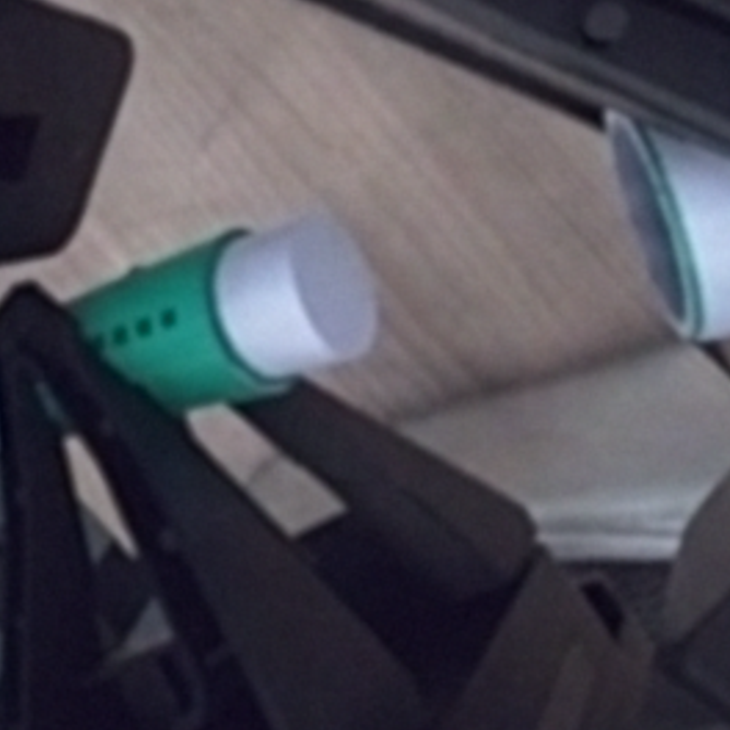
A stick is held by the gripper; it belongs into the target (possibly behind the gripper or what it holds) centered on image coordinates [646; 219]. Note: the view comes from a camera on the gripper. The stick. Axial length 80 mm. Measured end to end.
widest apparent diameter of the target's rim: 222 px
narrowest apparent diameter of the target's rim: 35 px
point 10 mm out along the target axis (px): (535, 250)
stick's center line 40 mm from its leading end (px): (130, 350)
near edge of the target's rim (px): (666, 215)
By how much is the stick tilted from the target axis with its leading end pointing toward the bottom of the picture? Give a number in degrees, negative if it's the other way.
-1
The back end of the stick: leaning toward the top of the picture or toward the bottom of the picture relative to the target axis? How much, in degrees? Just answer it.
down, 1°
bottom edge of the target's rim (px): (680, 324)
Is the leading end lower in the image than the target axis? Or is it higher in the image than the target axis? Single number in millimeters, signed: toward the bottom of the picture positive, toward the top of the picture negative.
-2.9
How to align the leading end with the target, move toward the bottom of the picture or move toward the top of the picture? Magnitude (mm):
down, 2.9 mm
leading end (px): (335, 282)
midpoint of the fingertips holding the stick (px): (72, 299)
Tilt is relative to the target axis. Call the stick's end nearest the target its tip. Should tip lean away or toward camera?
away
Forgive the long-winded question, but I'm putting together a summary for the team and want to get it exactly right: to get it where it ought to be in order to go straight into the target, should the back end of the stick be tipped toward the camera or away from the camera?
Toward
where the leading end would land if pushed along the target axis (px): (624, 195)
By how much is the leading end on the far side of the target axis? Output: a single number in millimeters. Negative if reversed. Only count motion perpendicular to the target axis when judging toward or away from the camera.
+9.4
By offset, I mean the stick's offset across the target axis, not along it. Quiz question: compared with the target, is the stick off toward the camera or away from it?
Away from it
